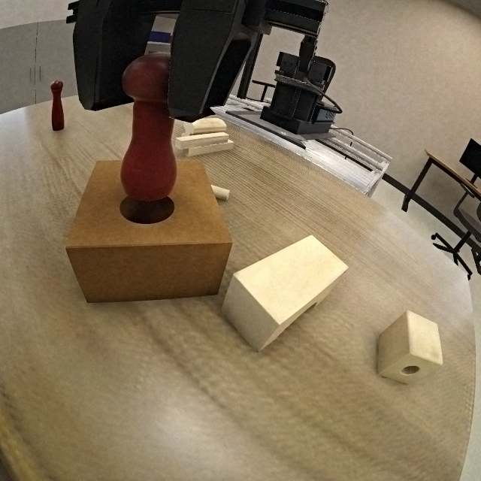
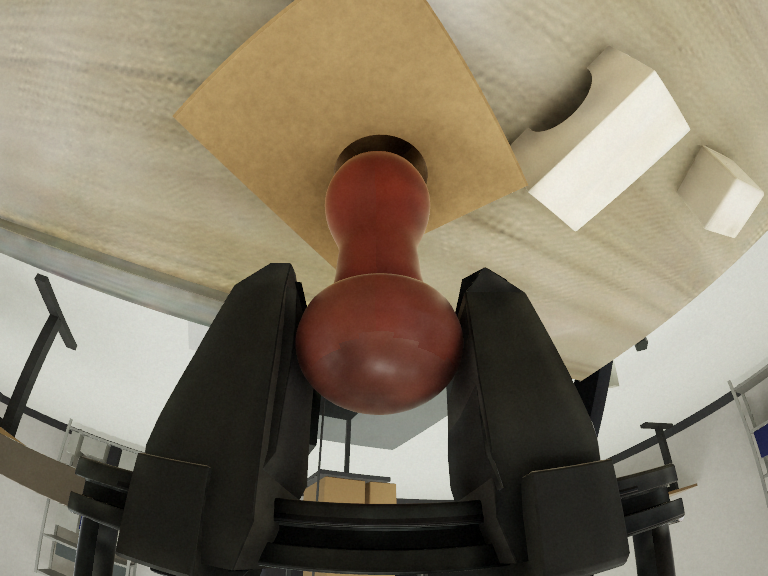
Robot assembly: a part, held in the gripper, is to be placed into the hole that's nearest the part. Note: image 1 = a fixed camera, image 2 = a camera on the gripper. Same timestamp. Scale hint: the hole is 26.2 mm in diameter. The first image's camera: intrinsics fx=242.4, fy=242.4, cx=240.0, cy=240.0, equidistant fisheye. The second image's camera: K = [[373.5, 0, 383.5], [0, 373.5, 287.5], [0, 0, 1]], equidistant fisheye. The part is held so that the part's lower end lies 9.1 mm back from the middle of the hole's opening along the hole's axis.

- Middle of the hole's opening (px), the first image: [147, 206]
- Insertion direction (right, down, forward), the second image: [0.00, -0.75, 0.66]
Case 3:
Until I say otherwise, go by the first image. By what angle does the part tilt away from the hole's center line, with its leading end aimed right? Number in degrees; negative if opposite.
-1
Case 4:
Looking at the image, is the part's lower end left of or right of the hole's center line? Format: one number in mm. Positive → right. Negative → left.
0.3
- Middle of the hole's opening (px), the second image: [380, 176]
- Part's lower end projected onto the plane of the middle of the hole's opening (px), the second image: [377, 171]
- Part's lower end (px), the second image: [377, 189]
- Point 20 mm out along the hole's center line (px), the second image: [380, 220]
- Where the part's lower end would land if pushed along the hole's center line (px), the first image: [147, 203]
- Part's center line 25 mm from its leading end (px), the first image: [152, 134]
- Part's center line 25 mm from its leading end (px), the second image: [378, 255]
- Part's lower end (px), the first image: [148, 187]
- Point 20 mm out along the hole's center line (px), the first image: [147, 167]
